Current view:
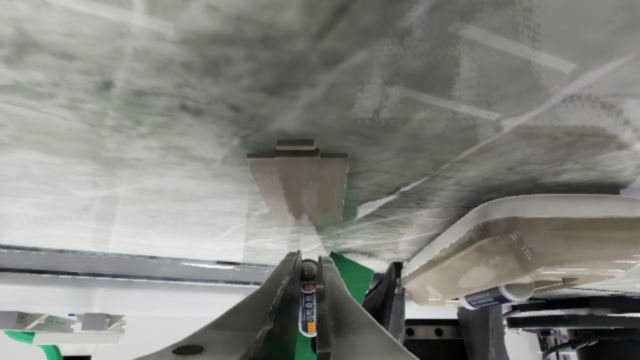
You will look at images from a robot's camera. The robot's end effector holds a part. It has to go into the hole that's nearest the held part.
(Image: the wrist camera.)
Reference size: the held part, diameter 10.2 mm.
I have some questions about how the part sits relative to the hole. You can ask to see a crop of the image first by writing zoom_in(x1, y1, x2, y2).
zoom_in(270, 240, 390, 360)
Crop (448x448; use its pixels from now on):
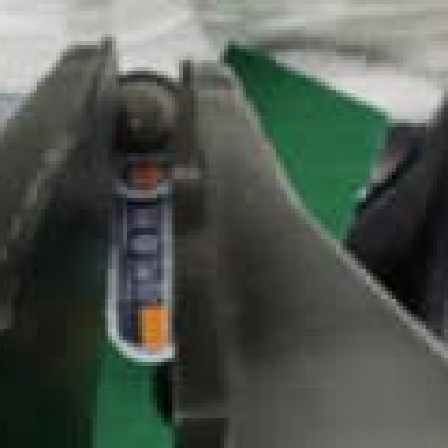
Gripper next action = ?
Tilt the part's tail end 26° down in the image, pivoting on its leading end. Shift the part 5 mm right and 7 mm down in the image. Then guide it straight in.
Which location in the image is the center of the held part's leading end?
[151, 322]
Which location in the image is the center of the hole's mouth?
[198, 386]
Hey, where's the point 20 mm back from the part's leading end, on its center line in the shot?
[147, 232]
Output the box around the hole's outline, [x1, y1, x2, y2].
[151, 337, 244, 437]
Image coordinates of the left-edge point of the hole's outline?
[151, 386]
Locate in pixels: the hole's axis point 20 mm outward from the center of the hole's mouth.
[202, 389]
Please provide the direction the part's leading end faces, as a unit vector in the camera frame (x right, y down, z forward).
[0.01, 0.75, 0.66]
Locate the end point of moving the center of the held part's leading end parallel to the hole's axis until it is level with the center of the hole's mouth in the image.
[152, 323]
